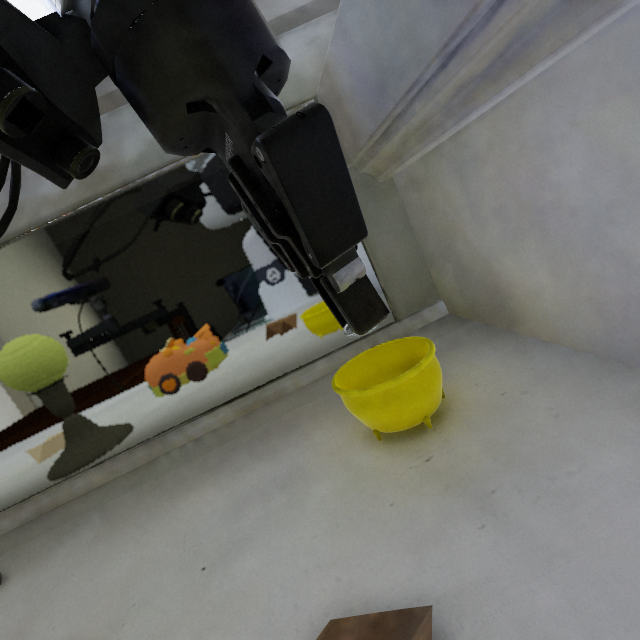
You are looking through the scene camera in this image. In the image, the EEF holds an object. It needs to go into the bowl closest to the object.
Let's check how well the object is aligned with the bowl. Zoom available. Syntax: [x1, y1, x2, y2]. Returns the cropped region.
[300, 230, 470, 400]
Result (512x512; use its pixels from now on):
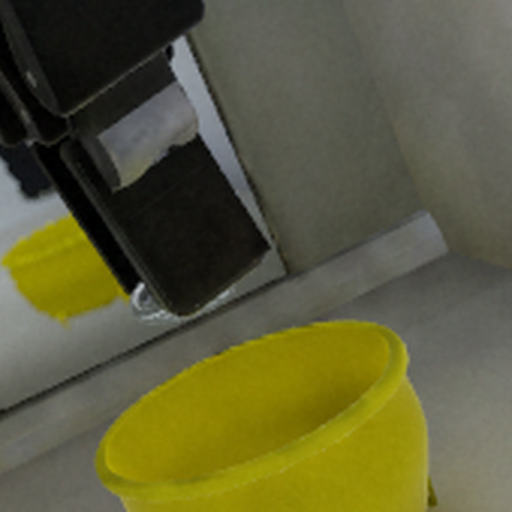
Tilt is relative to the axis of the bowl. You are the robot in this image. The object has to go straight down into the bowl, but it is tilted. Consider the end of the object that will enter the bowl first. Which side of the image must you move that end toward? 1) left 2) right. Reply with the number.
2
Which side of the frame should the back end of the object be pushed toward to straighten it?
Left
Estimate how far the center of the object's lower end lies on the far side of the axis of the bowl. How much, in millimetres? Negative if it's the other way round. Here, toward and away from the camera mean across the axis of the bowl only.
+10
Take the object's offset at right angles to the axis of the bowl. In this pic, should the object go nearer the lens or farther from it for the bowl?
Nearer
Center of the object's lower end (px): (187, 309)
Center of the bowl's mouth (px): (242, 397)
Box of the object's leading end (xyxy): [139, 290, 236, 329]
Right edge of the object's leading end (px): (236, 294)
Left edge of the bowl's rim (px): (105, 456)
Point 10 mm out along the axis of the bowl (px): (220, 349)
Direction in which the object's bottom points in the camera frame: [0.32, 0.93, 0.18]
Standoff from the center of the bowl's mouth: 16 mm
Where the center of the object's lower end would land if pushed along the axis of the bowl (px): (221, 384)
